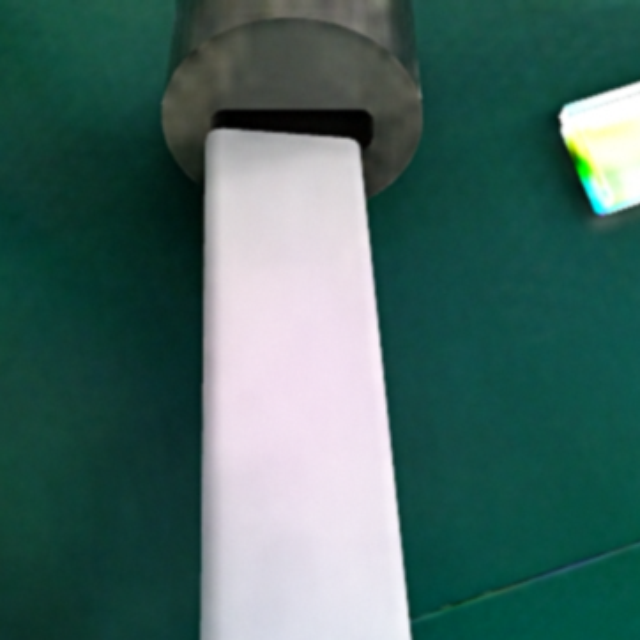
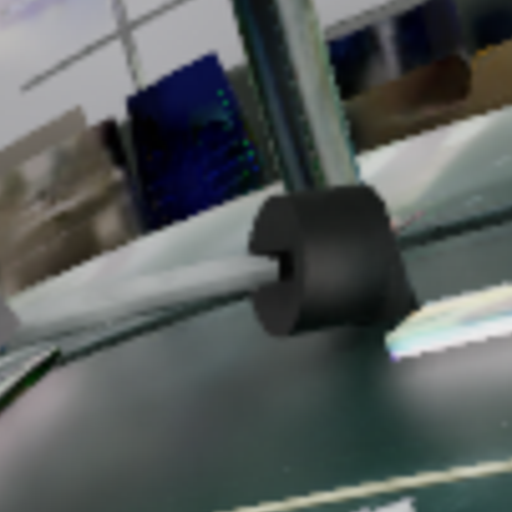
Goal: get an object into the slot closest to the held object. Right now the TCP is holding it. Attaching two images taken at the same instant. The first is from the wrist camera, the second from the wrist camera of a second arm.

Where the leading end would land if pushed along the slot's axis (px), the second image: (272, 266)
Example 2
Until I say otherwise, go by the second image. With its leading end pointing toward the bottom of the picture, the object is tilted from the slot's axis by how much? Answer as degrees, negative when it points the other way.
-1
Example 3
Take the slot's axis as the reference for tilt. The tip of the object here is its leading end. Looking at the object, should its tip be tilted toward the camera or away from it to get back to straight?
toward
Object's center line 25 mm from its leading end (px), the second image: (216, 278)
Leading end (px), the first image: (282, 149)
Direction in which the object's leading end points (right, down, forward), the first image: [-0.05, -0.87, 0.49]
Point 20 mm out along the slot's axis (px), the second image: (239, 273)
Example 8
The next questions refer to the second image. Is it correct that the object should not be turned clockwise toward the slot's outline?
Yes
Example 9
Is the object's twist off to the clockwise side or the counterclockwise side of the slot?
clockwise
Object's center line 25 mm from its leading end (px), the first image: (286, 223)
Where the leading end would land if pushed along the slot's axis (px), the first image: (283, 129)
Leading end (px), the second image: (259, 268)
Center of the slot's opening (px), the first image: (292, 130)
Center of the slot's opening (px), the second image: (274, 267)
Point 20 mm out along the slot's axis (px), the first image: (291, 185)
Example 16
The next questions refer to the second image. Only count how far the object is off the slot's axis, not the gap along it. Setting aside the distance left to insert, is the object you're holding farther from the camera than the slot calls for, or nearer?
Farther
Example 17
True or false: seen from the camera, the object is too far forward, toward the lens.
False
